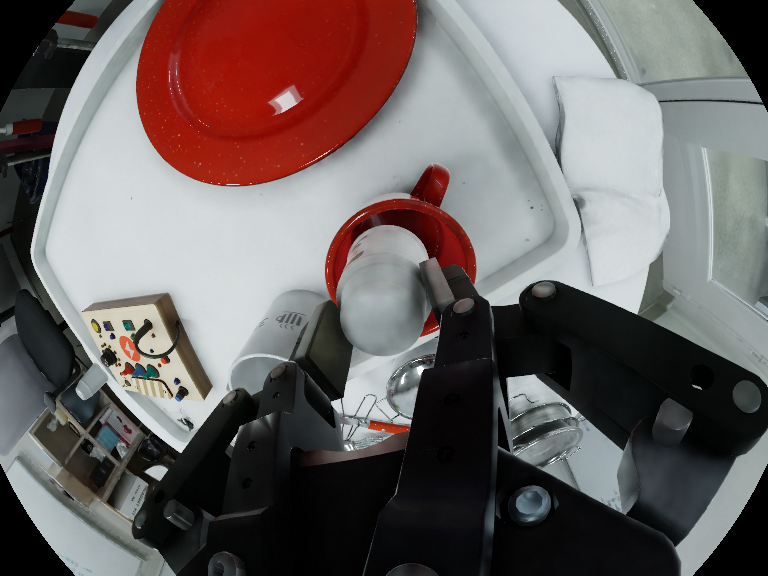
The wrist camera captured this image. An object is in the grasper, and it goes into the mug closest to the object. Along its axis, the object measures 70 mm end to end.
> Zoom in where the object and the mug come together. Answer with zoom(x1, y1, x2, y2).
zoom(230, 70, 570, 410)
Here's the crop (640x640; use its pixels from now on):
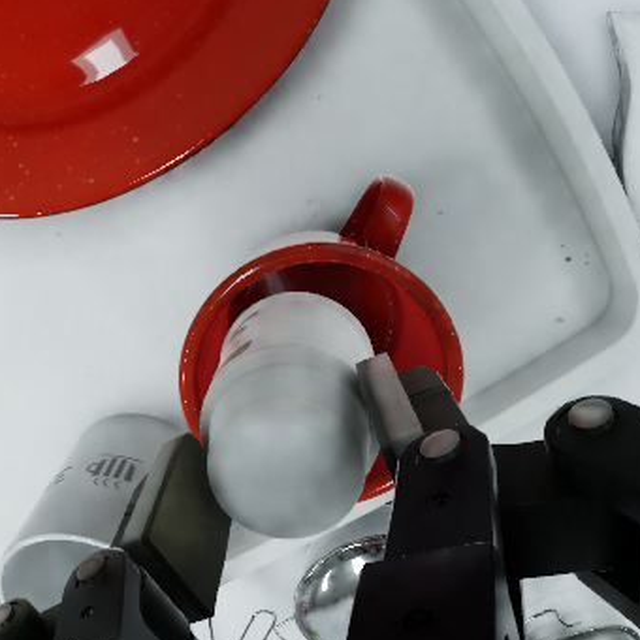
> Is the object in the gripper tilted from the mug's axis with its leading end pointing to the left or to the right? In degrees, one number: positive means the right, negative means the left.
2
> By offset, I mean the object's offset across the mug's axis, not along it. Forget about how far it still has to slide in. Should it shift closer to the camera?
No
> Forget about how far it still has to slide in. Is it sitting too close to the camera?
Yes
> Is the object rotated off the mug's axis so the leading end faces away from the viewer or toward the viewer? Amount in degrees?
away, 4°
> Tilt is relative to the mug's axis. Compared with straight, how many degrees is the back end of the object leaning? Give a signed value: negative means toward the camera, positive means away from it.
-4°
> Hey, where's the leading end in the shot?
(297, 366)
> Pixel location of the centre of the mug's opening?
(322, 391)
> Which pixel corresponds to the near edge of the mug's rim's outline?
(316, 259)
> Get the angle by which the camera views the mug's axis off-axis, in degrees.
23°
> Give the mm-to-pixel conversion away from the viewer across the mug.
2.9
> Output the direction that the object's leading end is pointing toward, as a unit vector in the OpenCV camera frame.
[0.04, -0.37, 0.93]
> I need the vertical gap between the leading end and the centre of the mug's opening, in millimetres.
5.5 mm
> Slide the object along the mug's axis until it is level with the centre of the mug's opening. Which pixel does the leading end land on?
(297, 360)
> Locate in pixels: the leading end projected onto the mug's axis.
(323, 398)
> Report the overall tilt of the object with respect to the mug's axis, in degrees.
4°
